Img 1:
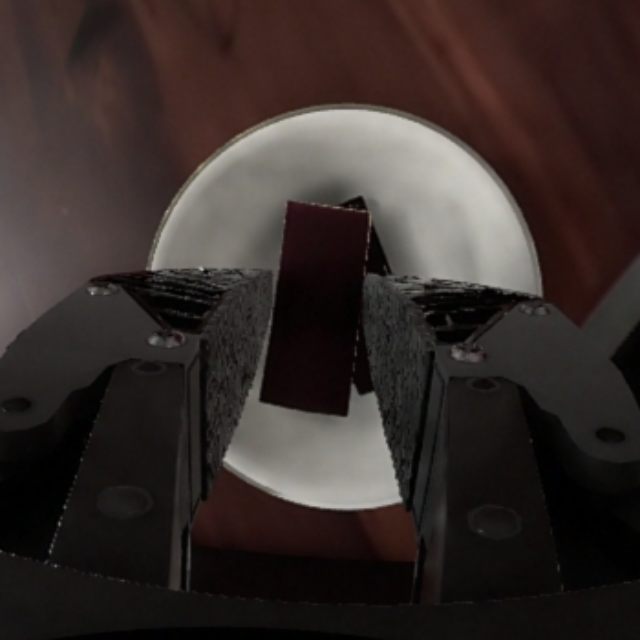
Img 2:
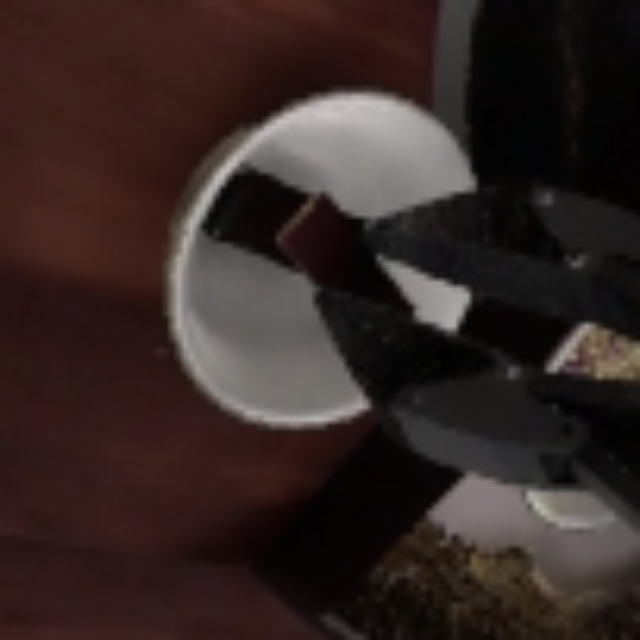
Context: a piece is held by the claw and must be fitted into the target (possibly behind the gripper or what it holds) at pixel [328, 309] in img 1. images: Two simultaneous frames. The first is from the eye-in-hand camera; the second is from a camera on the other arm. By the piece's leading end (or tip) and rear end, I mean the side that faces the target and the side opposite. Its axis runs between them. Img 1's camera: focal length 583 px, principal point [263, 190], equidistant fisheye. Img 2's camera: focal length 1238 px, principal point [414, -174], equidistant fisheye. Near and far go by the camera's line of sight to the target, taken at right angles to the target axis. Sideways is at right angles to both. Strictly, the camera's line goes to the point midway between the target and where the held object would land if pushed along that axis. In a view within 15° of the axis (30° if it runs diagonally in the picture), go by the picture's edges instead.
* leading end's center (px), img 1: [317, 307]
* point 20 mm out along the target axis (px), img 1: [308, 315]
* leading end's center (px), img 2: [346, 275]
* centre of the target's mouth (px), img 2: [336, 266]
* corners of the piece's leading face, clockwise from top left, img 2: [321, 187], [413, 309], [371, 360], [274, 238]
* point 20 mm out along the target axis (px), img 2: [373, 288]
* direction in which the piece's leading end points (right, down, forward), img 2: [-0.65, 0.22, 0.73]
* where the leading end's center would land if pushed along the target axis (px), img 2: [332, 267]
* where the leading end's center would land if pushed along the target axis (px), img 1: [324, 306]
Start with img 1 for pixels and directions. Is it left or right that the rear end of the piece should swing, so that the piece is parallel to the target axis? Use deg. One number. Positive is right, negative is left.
-14
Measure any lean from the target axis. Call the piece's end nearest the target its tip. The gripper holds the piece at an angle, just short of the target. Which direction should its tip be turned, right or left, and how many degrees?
Right, 14 degrees
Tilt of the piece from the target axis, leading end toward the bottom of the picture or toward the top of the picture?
down
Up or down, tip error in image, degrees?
Down 7°
